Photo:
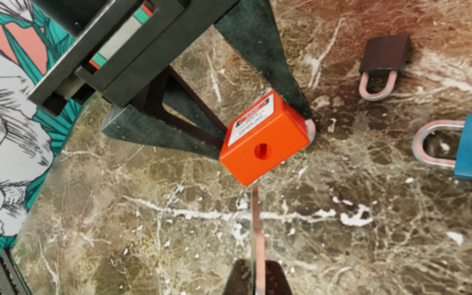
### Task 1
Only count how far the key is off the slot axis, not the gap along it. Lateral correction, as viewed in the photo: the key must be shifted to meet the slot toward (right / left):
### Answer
Right
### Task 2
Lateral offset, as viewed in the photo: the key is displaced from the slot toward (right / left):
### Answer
Left
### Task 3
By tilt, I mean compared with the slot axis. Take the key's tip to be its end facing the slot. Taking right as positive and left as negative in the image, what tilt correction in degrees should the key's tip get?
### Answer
3°
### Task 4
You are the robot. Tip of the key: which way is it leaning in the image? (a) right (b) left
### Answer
b
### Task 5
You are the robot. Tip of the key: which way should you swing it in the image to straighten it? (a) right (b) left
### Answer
a
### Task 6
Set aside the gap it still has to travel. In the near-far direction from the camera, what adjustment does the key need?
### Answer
Move it nearer the camera.
